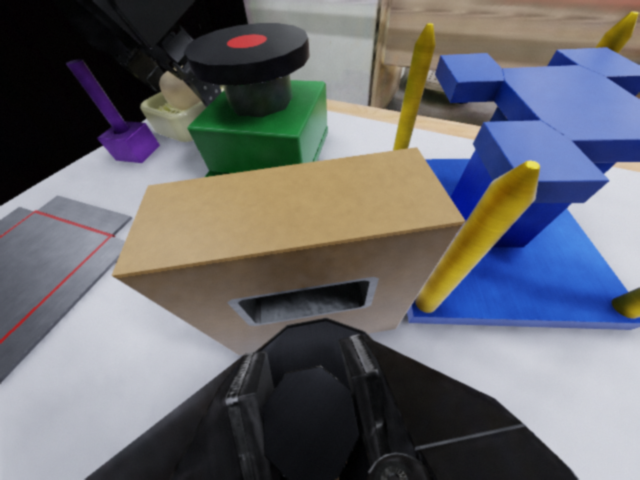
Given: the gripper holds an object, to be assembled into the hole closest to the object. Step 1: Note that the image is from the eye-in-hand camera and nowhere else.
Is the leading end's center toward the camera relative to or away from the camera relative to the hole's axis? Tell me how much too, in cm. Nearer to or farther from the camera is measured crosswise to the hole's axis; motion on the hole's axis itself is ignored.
Away, 0.03 cm
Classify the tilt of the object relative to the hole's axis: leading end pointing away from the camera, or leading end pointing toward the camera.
Toward
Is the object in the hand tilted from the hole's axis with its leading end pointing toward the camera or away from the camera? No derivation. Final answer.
Toward
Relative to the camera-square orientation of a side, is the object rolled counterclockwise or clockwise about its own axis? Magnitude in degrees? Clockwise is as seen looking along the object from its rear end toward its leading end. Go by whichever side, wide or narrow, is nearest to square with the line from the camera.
Counterclockwise, 4°
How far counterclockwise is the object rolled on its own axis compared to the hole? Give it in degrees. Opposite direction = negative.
1
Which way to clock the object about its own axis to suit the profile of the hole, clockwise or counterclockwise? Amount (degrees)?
Clockwise, 1°
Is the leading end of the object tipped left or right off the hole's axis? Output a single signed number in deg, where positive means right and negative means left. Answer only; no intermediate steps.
-1
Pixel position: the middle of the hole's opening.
(307, 304)
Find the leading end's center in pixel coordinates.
(310, 328)
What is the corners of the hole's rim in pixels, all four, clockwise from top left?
(235, 301), (370, 279), (364, 306), (256, 324)
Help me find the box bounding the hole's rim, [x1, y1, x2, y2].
[235, 279, 370, 324]
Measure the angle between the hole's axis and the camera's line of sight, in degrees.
68°
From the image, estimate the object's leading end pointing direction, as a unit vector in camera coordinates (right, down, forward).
[-0.17, -0.83, 0.53]
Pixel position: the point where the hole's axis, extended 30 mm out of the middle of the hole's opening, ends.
(316, 378)
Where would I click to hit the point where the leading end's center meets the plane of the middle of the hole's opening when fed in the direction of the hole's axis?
(307, 304)
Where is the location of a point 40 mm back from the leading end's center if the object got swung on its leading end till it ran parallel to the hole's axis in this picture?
(324, 448)
